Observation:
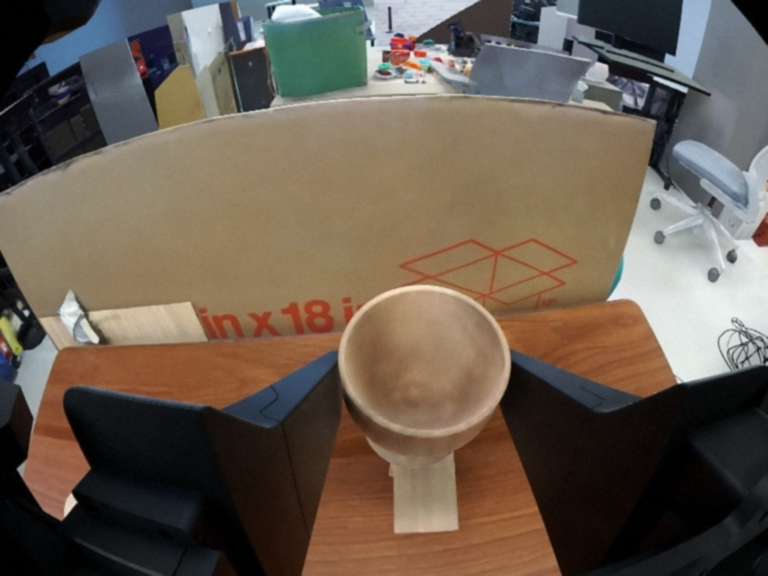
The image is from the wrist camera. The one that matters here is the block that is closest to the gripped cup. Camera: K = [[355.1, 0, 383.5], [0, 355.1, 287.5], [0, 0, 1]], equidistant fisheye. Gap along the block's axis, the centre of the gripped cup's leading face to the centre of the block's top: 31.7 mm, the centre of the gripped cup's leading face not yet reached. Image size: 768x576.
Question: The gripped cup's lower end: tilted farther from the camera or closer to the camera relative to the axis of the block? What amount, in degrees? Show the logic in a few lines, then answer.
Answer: Lower end at (413, 418)
50 mm back along its center line: (423, 364)
If it were straight, that would be at (421, 361)
The difference has a component of 2.7 px closer to the camera
At about 3.13 px/mm, that's 2.7 / 3.13 = 0.9 mm
Its back end leans asin(0.9 / 50) = 1° that way, so its lower end points farther from the camera
=> Farther, 1 deg

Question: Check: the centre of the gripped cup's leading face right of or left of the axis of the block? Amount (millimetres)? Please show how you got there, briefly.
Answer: Lower end at (413, 418), block at (423, 441)
Gap along the axis ≈ 31.7 mm
Pushed straight on, it lands at (410, 439)
Its miss has a component of 12.6 px left
Scale that way ≈ 2.06 px/mm
Offset = 12.6 / 2.06 = 6.1 mm
=> Left, 6.1 mm

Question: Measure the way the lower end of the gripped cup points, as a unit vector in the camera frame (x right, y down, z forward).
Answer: [0.02, 0.63, 0.78]

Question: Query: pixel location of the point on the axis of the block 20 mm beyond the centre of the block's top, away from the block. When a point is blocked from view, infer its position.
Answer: (426, 429)

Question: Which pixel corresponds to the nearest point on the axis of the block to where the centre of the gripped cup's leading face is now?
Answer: (428, 420)
